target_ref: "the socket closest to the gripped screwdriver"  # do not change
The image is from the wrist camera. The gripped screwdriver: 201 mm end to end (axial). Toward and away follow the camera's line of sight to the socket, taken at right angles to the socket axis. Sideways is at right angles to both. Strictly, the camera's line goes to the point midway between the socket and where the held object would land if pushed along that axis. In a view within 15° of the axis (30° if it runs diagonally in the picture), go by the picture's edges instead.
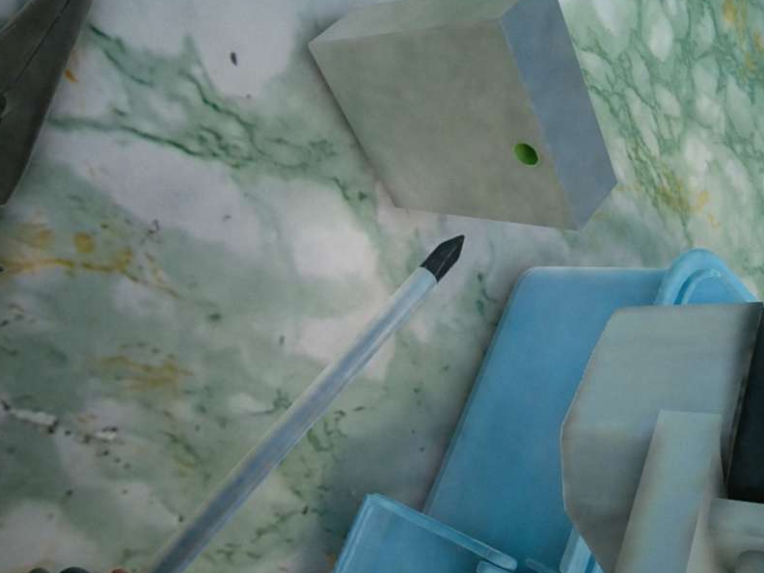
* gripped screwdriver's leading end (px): (463, 236)
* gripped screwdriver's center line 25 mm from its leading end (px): (401, 305)
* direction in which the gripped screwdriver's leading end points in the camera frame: [0.61, -0.63, 0.48]
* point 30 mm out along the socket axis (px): (456, 232)
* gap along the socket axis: 23.0 mm
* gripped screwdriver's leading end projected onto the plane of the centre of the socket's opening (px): (512, 179)
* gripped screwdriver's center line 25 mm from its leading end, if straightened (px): (401, 306)

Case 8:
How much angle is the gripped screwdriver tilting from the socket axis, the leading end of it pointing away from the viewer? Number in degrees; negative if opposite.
+1

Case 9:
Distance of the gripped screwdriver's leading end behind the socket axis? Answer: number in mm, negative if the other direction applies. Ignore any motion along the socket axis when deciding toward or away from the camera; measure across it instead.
+11.3

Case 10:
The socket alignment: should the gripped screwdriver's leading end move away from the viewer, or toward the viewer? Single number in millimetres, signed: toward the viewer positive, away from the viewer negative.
+11.3

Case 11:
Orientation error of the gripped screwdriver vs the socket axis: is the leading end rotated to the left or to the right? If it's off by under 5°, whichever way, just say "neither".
neither
